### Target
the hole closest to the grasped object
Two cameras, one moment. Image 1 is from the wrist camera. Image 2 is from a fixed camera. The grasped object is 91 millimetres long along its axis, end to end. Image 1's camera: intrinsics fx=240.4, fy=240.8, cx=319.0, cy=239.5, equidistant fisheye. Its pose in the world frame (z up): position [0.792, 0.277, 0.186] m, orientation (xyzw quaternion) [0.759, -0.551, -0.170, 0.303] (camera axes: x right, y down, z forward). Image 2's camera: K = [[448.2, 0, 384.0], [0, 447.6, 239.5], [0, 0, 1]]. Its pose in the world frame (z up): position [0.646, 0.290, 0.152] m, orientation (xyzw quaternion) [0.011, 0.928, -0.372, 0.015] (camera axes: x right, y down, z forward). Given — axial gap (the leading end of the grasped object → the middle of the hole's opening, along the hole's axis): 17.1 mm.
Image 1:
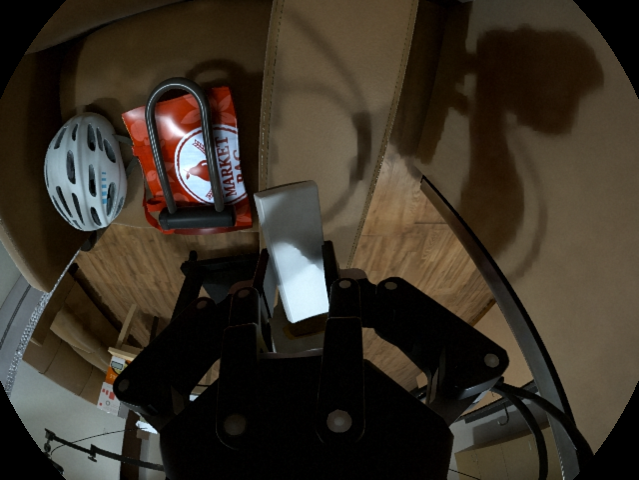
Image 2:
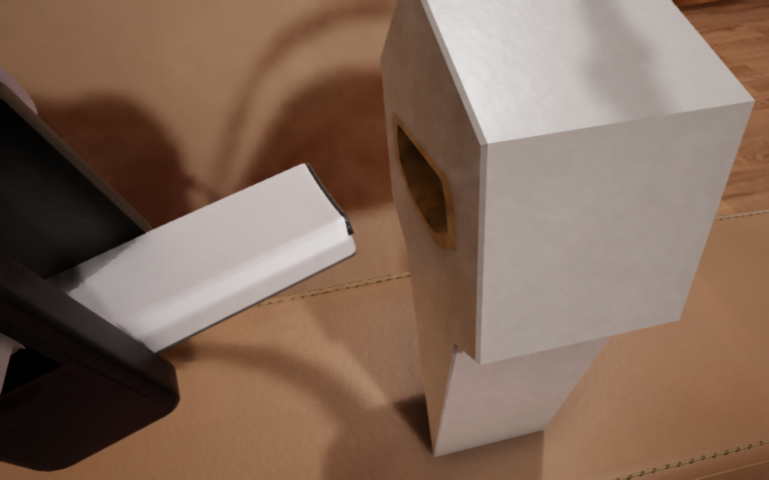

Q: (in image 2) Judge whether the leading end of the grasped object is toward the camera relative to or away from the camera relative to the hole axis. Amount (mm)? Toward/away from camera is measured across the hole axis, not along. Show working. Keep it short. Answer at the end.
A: Image 2: leading end at (333, 203), hole at (418, 180)
Image 1: leading end at (310, 314), hole at (311, 325)
Let g be the gap along the axis, d the offset away from image 2's camera, and s the offset downward in image 2
s ≈ 1.5 mm
In image 2 it looks 16.0 mm out along the axis: 0.98 g + 0.22 d = 16.0
In image 1 it looks 7.3 mm out along the axis: 0.5 g + 0.71 d + 0.5 s = 7.3
Solving: g = 16.9 mm, d = -2.7 mm
Answer: Toward, 2.7 mm
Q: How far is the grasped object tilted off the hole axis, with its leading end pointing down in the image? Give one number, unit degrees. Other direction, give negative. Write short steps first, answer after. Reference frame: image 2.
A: Leading end at (333, 203)
30 mm back along its center line: (178, 277)
If it were straight, that would be at (165, 231)
The difference has a component of 46.3 px down in the image
At about 5.71 px/mm, that's 46.3 / 5.71 = 8.1 mm
Its back end leans asin(8.1 / 30) = 16° that way, so its leading end points up in the image
Answer: -16
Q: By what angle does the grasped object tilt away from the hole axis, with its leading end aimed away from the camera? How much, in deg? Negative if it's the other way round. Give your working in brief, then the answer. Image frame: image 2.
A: If it were straight, the grasped object would be seen about 89° from end-on
It's seen about 85° from end-on
Its back end leans 89 - 85 = 4° toward the camera, so its leading end points away from the camera
Answer: 4
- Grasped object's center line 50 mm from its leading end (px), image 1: (298, 255)
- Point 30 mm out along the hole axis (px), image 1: (317, 302)
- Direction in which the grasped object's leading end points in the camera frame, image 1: [0.11, 0.85, 0.52]
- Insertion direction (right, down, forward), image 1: [-0.14, 0.76, 0.63]
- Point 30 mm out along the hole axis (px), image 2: (263, 207)
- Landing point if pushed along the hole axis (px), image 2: (423, 188)
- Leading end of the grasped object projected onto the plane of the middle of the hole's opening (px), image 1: (307, 326)
